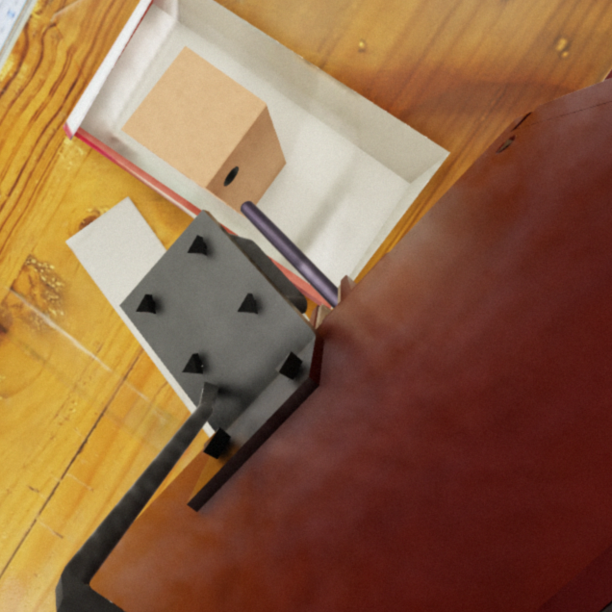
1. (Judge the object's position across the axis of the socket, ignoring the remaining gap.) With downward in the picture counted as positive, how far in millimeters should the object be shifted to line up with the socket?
-6.8 mm
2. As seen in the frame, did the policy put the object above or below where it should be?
Below
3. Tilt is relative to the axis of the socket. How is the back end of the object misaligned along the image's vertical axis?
Tilted down
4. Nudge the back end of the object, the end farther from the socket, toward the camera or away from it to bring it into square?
Away from it
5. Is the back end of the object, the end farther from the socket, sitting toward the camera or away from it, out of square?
Toward the camera
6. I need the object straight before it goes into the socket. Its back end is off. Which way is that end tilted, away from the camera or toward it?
Toward the camera.
